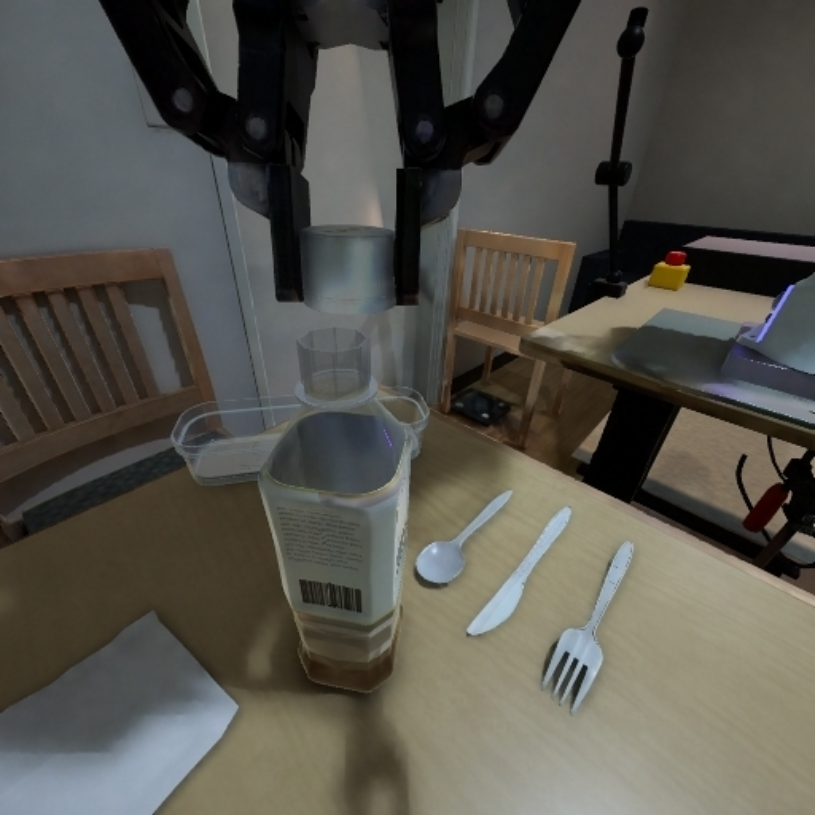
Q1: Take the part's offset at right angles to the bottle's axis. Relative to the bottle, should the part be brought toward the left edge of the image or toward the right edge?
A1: It should be brought toward the left edge.
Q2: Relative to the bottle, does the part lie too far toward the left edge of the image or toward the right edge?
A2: It lies too far toward the right edge.
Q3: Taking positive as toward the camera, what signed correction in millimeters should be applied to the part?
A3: -3.6 mm
